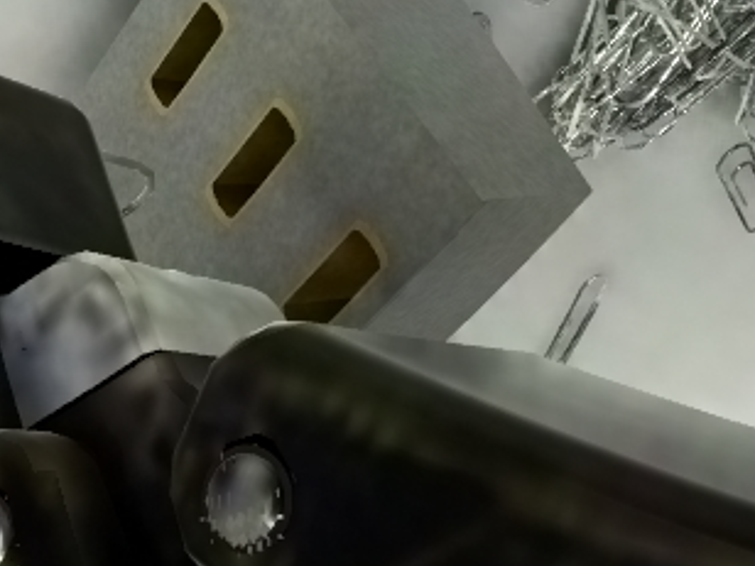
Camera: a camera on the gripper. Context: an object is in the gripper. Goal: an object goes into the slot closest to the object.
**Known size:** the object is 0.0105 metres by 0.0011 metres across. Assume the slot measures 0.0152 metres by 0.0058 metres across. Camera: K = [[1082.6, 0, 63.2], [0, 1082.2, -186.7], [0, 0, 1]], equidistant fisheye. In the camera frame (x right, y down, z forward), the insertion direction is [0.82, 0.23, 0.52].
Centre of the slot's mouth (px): [252, 164]
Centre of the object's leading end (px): [144, 202]
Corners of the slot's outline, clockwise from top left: [276, 102], [299, 137], [229, 223], [208, 188]
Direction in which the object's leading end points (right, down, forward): [0.74, 0.41, 0.53]
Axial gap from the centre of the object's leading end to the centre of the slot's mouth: 16 mm
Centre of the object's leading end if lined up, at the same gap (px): [148, 160]
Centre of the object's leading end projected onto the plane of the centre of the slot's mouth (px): [248, 202]
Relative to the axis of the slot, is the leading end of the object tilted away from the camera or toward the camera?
Away
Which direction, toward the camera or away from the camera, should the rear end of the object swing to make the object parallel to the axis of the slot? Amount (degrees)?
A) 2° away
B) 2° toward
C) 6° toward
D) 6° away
D
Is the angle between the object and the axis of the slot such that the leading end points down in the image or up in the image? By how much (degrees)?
10° down
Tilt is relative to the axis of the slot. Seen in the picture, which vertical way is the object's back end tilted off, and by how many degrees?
Up, 10°
